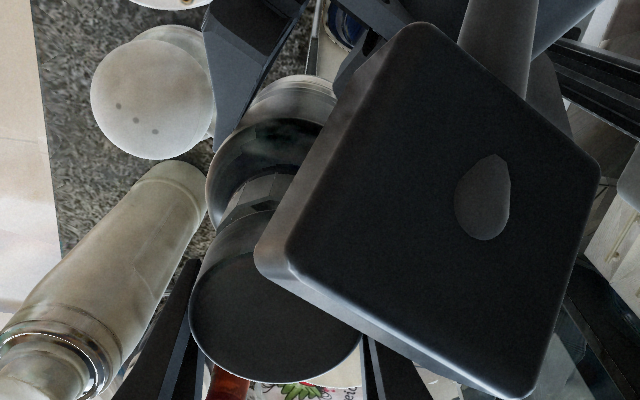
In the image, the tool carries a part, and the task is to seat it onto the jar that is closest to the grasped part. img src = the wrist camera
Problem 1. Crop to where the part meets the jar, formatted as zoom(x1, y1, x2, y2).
zoom(190, 120, 450, 380)
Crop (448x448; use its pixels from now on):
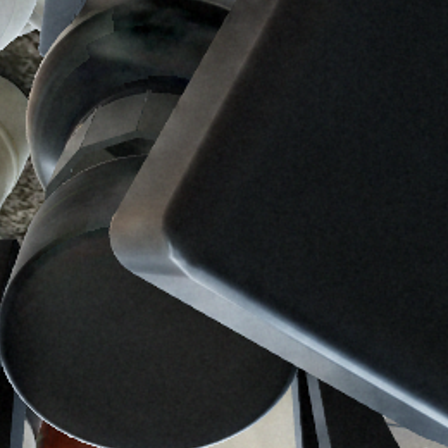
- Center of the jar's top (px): (152, 231)
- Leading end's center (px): (158, 269)
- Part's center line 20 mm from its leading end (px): (153, 350)
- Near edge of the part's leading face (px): (180, 152)
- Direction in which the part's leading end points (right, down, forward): [-0.03, -0.46, 0.89]
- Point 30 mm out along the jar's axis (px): (130, 348)
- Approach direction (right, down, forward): [0.03, -0.47, 0.88]
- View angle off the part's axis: 37 degrees
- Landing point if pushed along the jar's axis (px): (163, 239)
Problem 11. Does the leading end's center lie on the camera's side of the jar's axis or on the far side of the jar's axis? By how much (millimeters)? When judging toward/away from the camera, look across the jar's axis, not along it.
Far side, 1 mm
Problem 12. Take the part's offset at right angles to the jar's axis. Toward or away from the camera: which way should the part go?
Toward the camera
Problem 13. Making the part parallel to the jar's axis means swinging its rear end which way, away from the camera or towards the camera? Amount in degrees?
Away, 1 degree
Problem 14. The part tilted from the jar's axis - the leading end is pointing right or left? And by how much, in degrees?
Left, 3 degrees
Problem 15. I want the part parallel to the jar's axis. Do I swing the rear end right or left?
Left
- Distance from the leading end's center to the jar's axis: 3 mm
